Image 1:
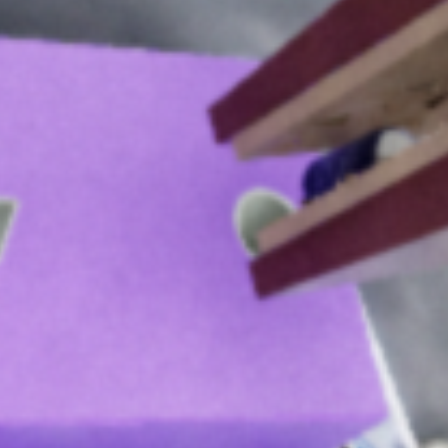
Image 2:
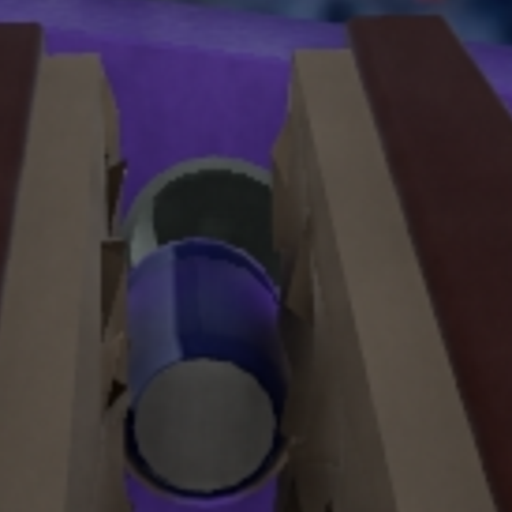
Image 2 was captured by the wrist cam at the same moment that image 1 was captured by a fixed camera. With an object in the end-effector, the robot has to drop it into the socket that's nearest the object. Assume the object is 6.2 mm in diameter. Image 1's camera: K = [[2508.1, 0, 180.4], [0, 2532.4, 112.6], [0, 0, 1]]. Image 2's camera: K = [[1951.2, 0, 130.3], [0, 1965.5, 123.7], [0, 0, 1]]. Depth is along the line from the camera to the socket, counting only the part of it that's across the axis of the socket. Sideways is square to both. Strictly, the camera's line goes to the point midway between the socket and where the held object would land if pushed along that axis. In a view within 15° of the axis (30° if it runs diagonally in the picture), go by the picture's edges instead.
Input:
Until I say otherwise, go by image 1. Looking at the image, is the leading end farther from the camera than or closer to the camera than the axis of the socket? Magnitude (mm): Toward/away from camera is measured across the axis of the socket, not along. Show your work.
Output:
Image 1: leading end at (326, 192), socket at (272, 230)
Image 2: leading end at (197, 312), socket at (217, 255)
Let g be the gap along the axis, d the offset away from image 1's camera, and s the offset downward in image 1
s ≈ 0.1 mm
In image 1 it looks 6.1 mm out along the axis: 0.7 g + 0.71 d = 6.1
In image 2 it looks 2.3 mm out along the axis: 0.27 g - 0.69 d - 0.67 s = 2.3
Solving: g = 8.7 mm, d = 0.0 mm
Final answer: 0.0 mm

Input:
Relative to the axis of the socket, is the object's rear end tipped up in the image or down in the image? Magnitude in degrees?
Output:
6° down

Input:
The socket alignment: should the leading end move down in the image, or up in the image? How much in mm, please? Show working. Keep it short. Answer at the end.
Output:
Leading end at (326, 192), socket at (272, 230)
Gap along the axis ≈ 8.7 mm
Pushed straight in, it lands at (272, 231)
Its miss has a component of 1.2 px down in the image
Scale that way ≈ 10.75 px/mm
Offset = 1.2 / 10.75 = 0.1 mm
Final answer: 0.1 mm up

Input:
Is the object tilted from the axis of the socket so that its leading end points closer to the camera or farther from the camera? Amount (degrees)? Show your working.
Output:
If it were straight, the object would be seen about 46° from end-on
It's seen about 40° from end-on
Its rear end leans 46 - 40 = 6° closer to the camera, so its leading end points farther from the camera
Final answer: 6° farther
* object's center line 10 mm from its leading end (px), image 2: (203, 415)
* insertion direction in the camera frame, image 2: [0.15, -0.18, 0.97]
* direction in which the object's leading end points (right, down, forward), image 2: [0.01, -0.25, 0.97]
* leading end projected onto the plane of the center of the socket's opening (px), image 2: (220, 255)
